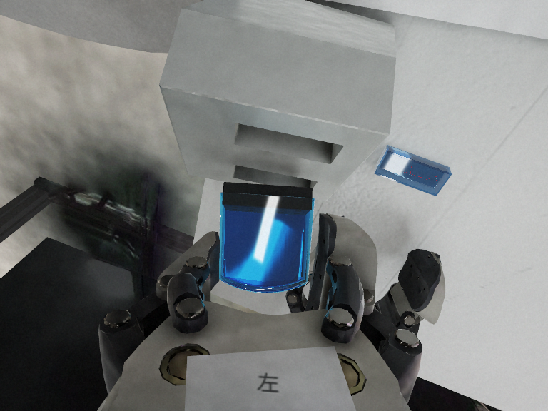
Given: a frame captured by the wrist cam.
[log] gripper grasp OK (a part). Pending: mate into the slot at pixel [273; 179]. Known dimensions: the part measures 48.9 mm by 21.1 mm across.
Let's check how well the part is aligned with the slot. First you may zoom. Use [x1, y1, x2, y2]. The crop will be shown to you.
[140, 90, 390, 340]
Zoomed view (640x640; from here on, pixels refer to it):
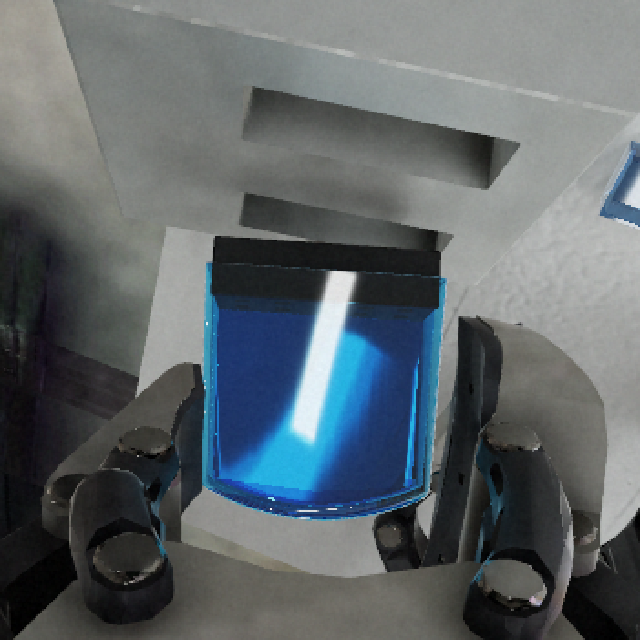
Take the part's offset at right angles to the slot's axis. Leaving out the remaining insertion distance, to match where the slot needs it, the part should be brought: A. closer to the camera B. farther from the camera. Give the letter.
B
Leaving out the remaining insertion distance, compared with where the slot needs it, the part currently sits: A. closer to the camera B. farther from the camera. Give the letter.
A
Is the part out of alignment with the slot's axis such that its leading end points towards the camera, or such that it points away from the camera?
Towards
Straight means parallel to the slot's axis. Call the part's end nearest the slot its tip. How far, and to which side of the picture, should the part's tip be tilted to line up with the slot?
7° to the right
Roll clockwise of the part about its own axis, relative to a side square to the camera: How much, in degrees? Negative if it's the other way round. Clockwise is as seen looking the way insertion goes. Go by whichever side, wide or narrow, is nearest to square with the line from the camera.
3
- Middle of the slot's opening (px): (342, 229)
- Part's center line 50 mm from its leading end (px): (313, 490)
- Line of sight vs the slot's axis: 70°
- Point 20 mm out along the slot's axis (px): (328, 309)
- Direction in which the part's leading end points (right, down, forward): [0.05, -0.98, 0.19]
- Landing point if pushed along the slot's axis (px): (336, 194)
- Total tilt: 9°
